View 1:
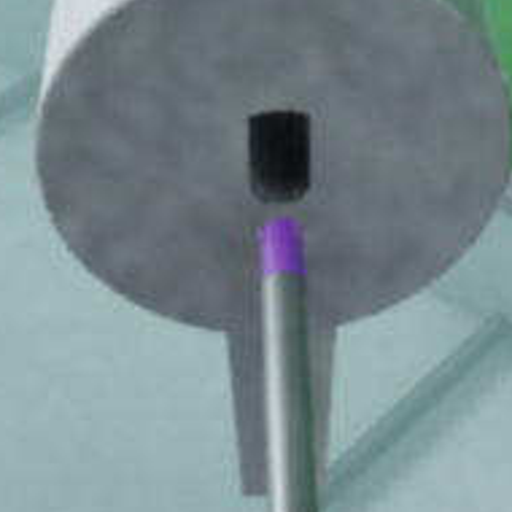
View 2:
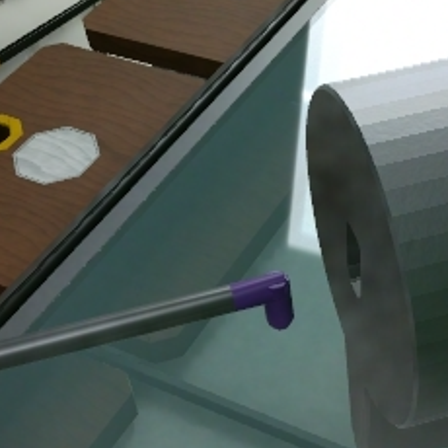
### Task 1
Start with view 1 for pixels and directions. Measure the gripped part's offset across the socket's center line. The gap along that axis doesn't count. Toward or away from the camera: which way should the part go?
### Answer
Toward the camera
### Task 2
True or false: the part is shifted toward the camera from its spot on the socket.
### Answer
False
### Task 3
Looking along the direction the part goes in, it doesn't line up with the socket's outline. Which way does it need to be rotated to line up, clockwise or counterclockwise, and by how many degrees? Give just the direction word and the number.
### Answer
clockwise 5.3
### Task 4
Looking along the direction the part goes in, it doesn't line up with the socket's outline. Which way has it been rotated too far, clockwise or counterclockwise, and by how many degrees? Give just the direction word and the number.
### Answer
counterclockwise 5.3
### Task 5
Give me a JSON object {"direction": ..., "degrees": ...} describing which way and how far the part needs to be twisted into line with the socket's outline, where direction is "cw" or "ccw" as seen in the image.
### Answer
{"direction": "cw", "degrees": 5.3}
